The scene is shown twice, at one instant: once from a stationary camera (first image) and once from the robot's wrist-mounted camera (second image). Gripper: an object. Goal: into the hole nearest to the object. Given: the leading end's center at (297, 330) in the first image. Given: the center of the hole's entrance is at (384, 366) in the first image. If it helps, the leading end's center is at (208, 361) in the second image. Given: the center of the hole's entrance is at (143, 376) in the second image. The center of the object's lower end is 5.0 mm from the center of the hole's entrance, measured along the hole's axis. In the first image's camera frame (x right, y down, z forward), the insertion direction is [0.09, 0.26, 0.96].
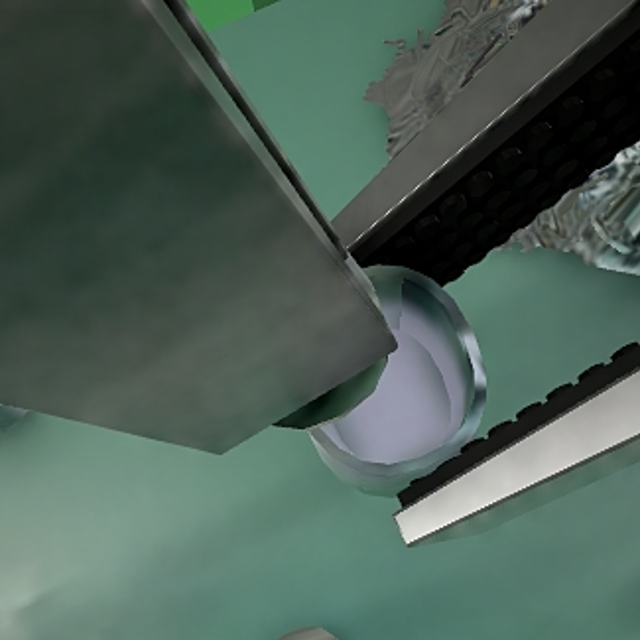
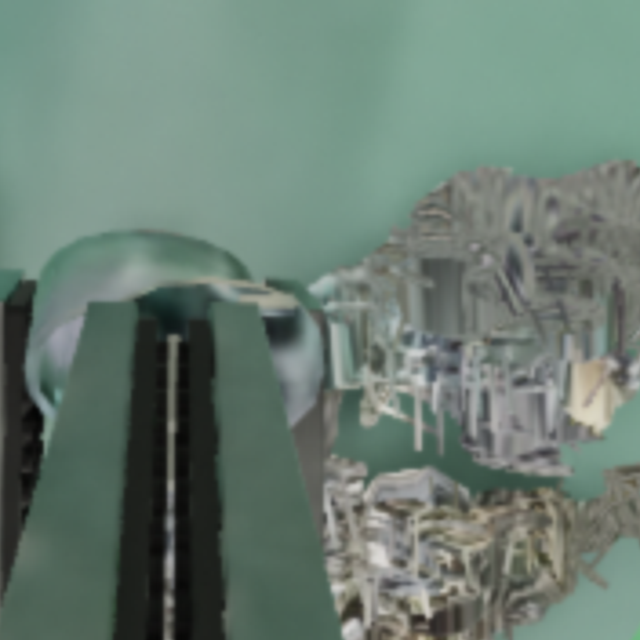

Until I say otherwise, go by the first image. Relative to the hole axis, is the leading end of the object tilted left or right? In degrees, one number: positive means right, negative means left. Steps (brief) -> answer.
Leading end at (297, 330)
10 mm back along its center line: (264, 300)
If it were straight, that would be at (283, 287)
The difference has a component of 21.2 px left
At about 9.69 px/mm, that's 21.2 / 9.69 = 2.2 mm
Its tail end leans asin(2.2 / 10) = 13° that way, so its leading end points right
Final answer: 13
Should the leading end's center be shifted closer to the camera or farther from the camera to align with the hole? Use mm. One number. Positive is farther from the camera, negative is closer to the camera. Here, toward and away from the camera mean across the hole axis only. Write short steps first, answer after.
The first image: leading end at (297, 330), hole at (384, 366)
The second image: leading end at (208, 361), hole at (143, 376)
Let g be the gap along the axis, d the offset away from the first image's camera, and s the offset to the right in the first image
s ≈ -9.2 mm
In the first image it looks 5.0 mm out along the axis: 0.39 g + 0.91 d + 0.12 s = 5.0
In the second image it looks -1.6 mm out along the axis: 0.73 g + 0.17 d + 0.66 s = -1.6
Solving: g = 5.1 mm, d = 4.5 mm
Final answer: -4.5
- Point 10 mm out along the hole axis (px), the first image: (382, 330)
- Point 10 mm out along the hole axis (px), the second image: (142, 446)
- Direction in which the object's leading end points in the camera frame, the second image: [0.02, -0.45, 0.89]
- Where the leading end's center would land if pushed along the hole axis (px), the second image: (206, 328)
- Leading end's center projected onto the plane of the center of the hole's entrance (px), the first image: (303, 348)
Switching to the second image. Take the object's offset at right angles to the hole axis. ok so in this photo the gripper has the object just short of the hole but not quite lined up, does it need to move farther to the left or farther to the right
farther to the left
